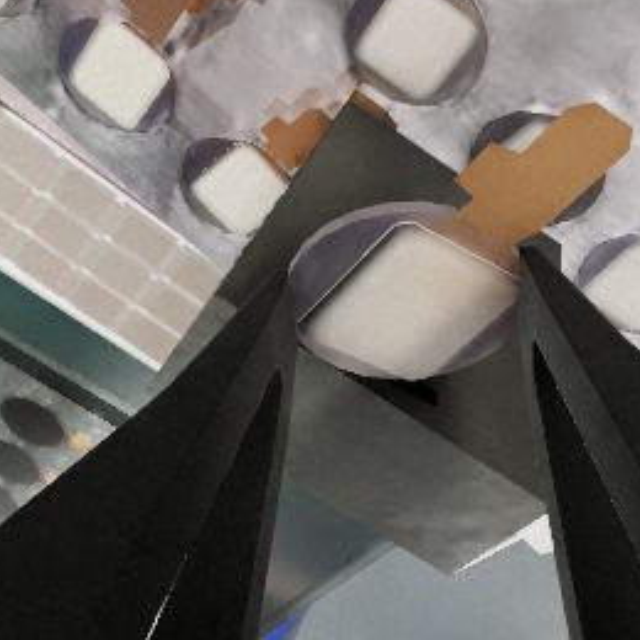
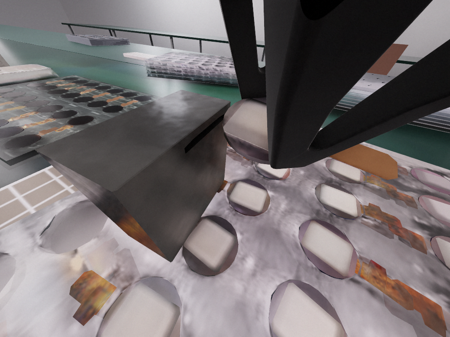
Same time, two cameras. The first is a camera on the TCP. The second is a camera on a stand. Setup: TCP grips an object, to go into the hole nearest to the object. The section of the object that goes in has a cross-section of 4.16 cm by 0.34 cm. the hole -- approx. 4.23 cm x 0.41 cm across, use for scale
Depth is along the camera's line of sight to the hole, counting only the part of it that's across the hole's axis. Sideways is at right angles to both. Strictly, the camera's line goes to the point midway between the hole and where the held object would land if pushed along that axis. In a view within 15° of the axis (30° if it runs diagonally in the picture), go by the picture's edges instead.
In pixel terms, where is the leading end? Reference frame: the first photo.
(342, 363)
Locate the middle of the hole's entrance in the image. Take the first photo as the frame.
(354, 349)
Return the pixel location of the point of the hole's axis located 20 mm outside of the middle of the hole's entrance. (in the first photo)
(404, 296)
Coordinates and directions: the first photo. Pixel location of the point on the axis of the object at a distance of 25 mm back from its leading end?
(421, 286)
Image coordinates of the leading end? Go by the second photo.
(227, 111)
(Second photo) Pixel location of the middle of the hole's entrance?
(208, 129)
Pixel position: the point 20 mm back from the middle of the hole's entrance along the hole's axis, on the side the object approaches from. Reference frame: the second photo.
(242, 140)
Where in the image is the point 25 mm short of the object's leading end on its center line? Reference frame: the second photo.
(277, 127)
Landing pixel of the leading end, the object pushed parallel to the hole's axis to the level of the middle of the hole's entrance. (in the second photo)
(211, 106)
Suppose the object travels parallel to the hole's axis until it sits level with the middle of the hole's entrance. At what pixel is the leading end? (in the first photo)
(319, 387)
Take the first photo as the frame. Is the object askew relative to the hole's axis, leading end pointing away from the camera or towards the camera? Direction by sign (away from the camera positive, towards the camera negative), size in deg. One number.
-3
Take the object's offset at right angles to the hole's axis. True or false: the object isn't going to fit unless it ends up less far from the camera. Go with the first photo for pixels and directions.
False
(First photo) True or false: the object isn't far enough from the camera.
True
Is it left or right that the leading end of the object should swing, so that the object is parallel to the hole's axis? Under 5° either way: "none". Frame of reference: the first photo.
none
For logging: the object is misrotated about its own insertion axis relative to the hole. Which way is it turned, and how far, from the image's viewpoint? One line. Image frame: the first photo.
counterclockwise 14 degrees
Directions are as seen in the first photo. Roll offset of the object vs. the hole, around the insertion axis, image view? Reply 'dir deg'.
ccw 14
